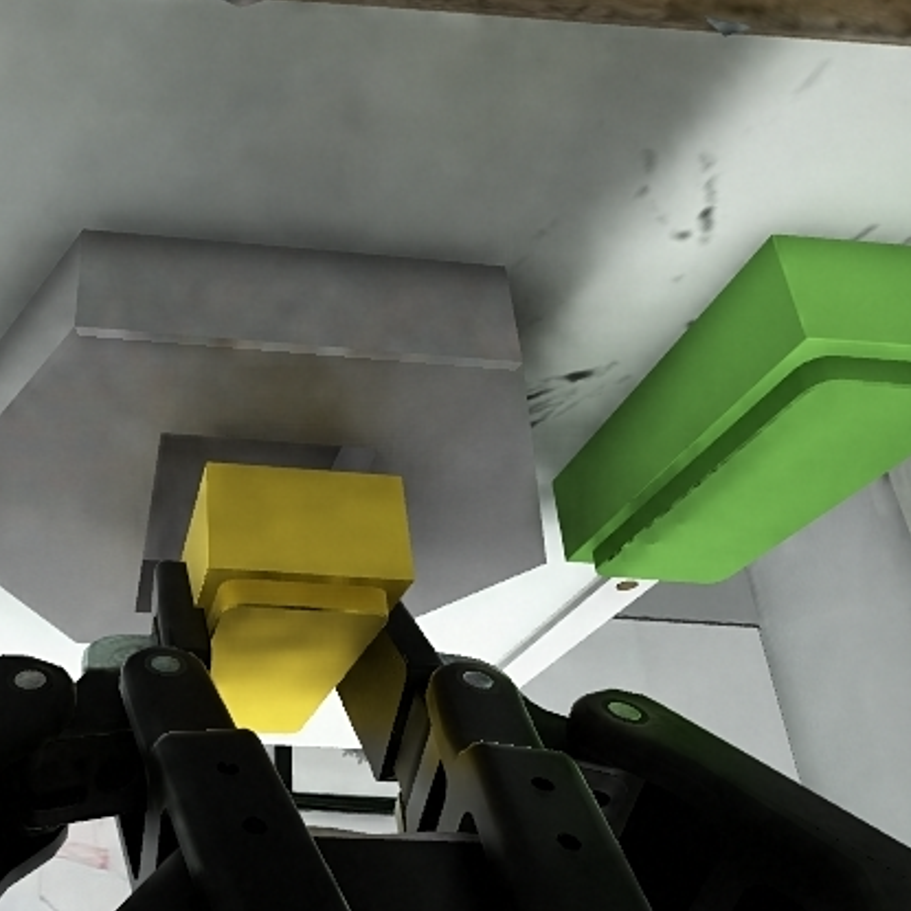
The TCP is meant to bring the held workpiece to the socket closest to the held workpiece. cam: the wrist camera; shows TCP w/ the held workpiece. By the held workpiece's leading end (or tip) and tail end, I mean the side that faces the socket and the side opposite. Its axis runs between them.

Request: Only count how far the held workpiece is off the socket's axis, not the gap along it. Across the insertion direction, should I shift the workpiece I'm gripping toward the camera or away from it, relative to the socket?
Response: I should shift it away from the camera.
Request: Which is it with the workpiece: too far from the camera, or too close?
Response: Too close to the camera, 3 mm.
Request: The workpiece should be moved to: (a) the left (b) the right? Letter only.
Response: a
